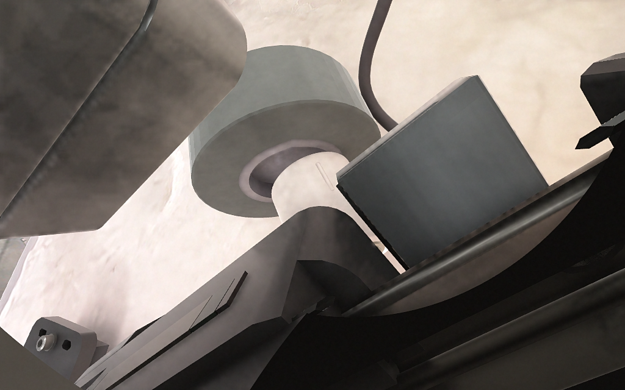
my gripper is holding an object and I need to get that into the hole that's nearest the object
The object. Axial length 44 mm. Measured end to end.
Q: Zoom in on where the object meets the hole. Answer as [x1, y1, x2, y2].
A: [210, 70, 410, 270]
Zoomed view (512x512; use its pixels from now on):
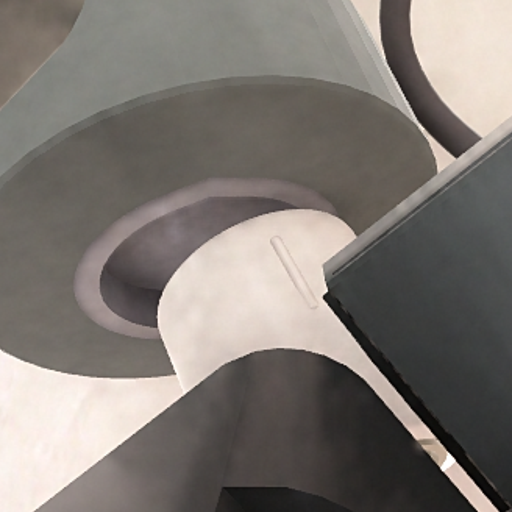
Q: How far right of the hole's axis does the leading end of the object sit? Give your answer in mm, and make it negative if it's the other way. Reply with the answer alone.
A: +7.5
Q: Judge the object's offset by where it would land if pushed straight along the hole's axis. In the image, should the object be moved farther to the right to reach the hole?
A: No
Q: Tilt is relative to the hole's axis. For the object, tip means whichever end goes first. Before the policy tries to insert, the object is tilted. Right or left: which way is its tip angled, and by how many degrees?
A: Left, 8 degrees
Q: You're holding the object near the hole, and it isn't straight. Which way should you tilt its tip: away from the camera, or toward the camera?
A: toward
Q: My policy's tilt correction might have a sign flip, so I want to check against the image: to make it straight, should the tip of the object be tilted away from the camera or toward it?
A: The tip should be tilted toward the camera.
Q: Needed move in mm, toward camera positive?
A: 1.8 mm
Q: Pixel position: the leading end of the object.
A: (259, 288)
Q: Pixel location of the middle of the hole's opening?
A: (213, 271)
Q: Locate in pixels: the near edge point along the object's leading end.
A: (239, 219)
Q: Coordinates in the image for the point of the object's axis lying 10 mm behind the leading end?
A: (280, 327)
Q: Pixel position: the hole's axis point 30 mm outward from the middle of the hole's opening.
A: (254, 412)
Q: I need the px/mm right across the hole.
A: 5.2
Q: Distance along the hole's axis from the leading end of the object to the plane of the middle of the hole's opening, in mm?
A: 5.6 mm
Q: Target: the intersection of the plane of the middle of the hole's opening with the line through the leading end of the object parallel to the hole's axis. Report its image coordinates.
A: (251, 264)
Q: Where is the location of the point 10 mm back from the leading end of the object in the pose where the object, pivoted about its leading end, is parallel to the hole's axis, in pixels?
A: (273, 332)
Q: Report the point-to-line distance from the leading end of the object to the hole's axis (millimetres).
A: 7.8
